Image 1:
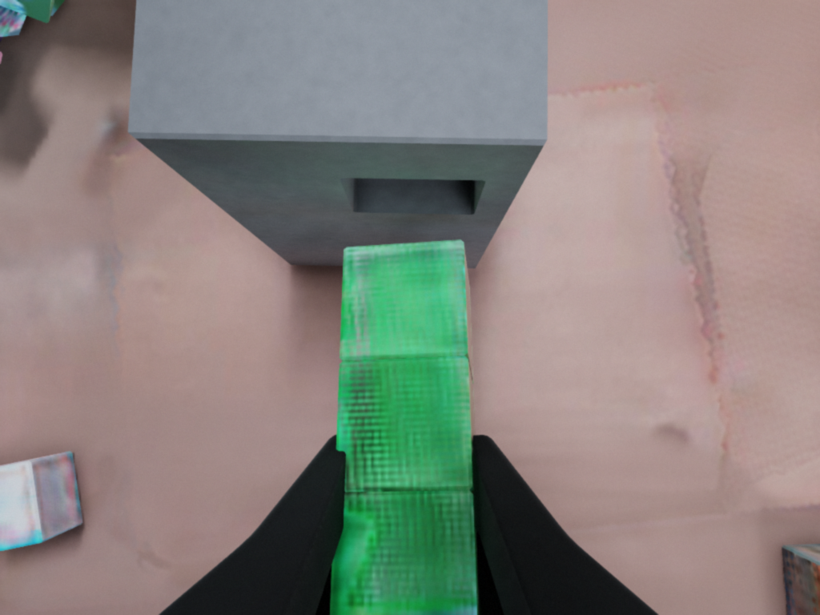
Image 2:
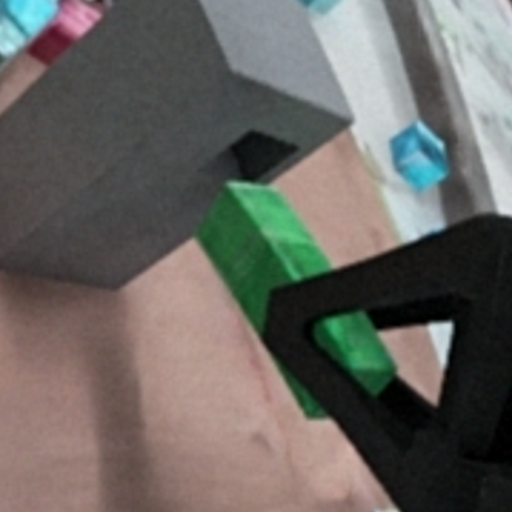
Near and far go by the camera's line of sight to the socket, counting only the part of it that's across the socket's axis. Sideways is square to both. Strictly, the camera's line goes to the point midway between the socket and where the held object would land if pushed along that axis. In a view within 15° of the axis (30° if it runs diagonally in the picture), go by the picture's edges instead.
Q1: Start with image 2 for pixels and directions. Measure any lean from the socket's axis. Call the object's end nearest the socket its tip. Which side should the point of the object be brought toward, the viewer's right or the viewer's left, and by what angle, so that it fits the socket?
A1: The viewer's right, 14°
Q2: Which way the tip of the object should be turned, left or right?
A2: It should be turned to the right.
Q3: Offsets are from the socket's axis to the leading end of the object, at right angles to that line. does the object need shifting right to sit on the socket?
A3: yes
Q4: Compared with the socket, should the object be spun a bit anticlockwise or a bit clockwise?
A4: clockwise
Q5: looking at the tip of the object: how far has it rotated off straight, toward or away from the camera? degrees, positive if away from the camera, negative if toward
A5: +7°
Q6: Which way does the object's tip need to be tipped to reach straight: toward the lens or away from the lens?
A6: Toward the lens, by 7°.
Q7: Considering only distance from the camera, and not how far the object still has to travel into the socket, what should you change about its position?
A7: Move it closer to the camera
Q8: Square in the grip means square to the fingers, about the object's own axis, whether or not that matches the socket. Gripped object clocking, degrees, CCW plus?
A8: +7°
